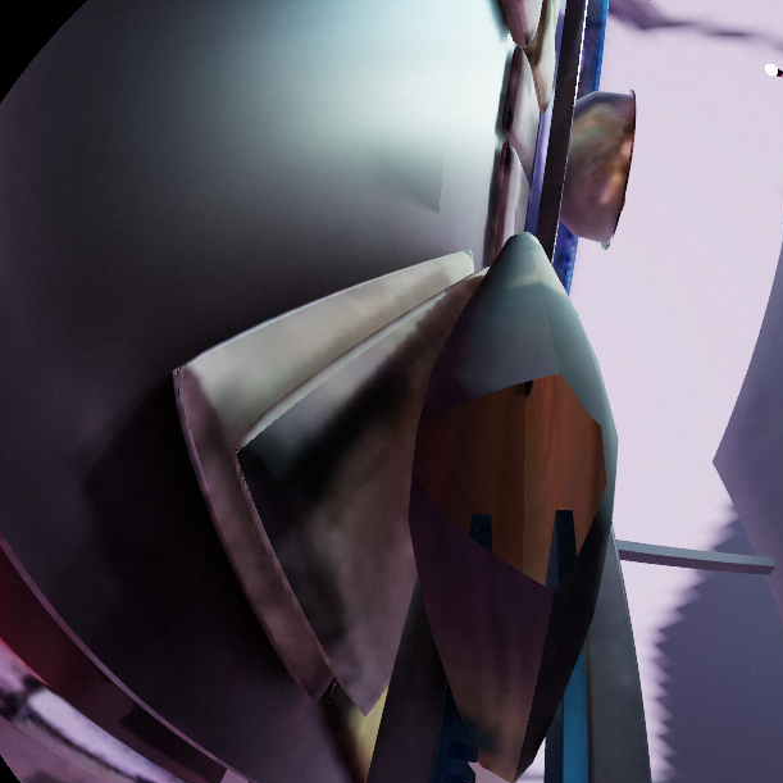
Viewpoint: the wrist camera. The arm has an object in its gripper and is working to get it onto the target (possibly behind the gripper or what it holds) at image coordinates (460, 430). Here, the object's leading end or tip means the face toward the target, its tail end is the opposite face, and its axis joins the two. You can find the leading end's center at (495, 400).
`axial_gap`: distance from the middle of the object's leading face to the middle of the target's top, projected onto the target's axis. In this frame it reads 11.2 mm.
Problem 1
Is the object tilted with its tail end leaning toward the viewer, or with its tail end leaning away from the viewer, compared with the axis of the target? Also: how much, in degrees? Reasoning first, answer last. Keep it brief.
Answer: If it were straight, the object would be seen about 85° from end-on
It's seen about 86° from end-on
Its tail end leans 86 - 85 = 1° away from the viewer, so its leading end points toward the viewer
=> away, 1°
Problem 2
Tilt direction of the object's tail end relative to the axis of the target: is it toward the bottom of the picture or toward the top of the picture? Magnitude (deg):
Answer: up, 9°
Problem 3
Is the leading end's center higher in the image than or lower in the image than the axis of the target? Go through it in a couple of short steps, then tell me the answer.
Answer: Leading end at (495, 400), target at (460, 430)
Gap along the axis ≈ 11.2 mm
Pushed straight on, it lands at (456, 393)
Its miss has a component of 35.7 px toward the top of the picture
Scale that way ≈ 3.24 px/mm
Offset = 35.7 / 3.24 = 11.0 mm
=> higher
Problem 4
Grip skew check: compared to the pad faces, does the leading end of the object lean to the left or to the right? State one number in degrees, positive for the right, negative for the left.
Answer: -90
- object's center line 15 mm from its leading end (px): (548, 401)
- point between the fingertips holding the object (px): (520, 546)
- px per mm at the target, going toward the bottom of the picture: 3.0
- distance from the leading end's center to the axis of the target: 22.3 mm
